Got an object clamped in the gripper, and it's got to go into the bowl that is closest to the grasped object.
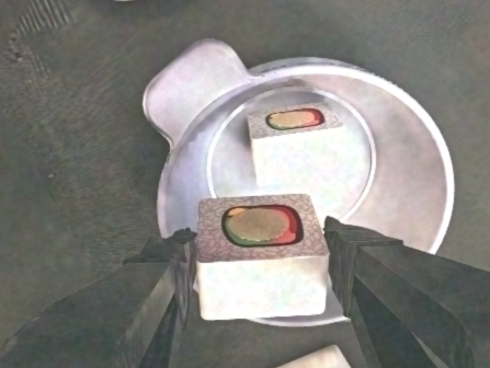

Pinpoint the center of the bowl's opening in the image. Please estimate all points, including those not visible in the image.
(306, 215)
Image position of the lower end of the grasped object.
(248, 219)
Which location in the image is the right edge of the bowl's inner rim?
(450, 185)
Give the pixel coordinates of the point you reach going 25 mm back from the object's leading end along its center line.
(254, 257)
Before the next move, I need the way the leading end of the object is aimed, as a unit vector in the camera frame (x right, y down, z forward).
[-0.03, -0.48, 0.88]
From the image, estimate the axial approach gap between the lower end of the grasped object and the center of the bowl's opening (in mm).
6.2 mm
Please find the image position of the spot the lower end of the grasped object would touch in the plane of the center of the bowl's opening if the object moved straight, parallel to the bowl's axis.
(247, 211)
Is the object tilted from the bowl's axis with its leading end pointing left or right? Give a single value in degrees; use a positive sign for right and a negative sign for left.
-1
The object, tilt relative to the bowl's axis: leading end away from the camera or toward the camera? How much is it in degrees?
Toward, 1 degree
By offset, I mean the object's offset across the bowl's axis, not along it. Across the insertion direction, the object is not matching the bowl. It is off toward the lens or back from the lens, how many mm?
Toward the lens, 7.5 mm.
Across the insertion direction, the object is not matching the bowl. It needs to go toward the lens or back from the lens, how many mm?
Back from the lens, 7.5 mm.
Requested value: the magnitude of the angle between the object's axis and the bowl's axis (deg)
2 degrees
